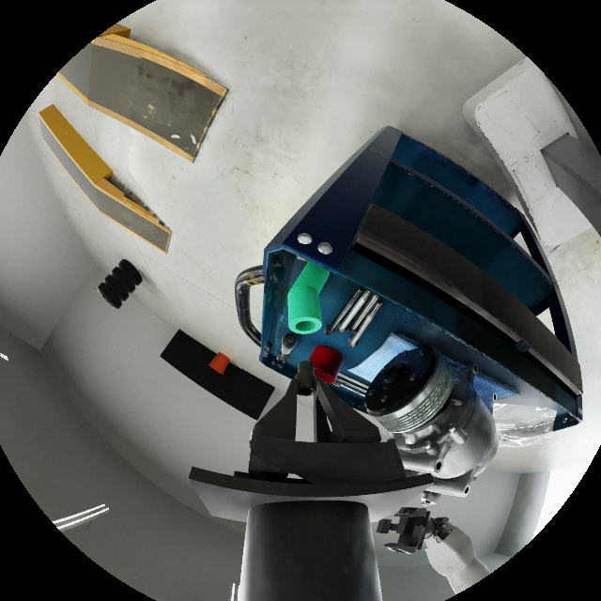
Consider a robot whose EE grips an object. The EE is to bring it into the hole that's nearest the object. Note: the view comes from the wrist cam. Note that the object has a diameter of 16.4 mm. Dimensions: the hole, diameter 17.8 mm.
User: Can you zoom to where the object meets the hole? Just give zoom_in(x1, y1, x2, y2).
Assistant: zoom_in(250, 300, 380, 430)
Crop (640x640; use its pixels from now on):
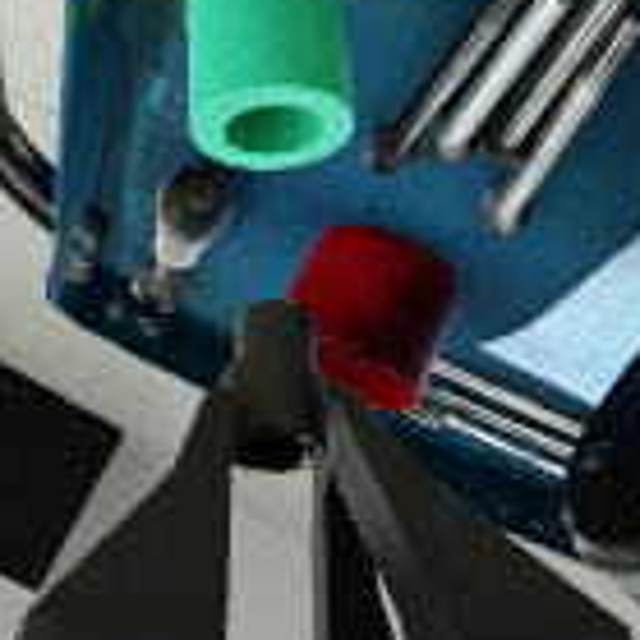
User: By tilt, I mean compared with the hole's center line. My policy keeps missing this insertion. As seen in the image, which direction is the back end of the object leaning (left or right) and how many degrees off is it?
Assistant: Left, 5 degrees
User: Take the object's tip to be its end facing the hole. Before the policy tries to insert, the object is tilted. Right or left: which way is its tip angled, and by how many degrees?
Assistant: Right, 5 degrees
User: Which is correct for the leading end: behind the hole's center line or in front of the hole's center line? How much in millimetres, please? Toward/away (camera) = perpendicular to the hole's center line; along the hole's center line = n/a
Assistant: 2.5 mm behind
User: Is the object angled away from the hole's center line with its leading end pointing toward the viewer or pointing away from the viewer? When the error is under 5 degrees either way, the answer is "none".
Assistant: Away
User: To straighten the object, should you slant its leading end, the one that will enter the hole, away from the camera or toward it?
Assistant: toward
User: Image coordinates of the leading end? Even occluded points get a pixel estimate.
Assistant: (277, 317)
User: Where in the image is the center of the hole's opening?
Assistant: (273, 130)
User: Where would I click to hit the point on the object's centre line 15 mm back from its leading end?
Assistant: (274, 396)
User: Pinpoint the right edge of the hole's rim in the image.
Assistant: (324, 126)
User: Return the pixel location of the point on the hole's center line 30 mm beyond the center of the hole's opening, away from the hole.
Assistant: (285, 288)
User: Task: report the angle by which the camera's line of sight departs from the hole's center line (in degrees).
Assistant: 60
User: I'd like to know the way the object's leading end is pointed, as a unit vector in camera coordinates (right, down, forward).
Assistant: [0.04, -0.67, 0.74]
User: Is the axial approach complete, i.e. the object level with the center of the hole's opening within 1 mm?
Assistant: No
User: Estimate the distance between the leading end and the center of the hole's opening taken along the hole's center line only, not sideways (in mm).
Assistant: 34.0
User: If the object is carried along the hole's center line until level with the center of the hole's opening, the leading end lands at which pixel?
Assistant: (264, 138)
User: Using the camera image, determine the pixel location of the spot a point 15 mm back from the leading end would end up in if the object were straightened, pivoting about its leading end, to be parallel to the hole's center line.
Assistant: (283, 403)
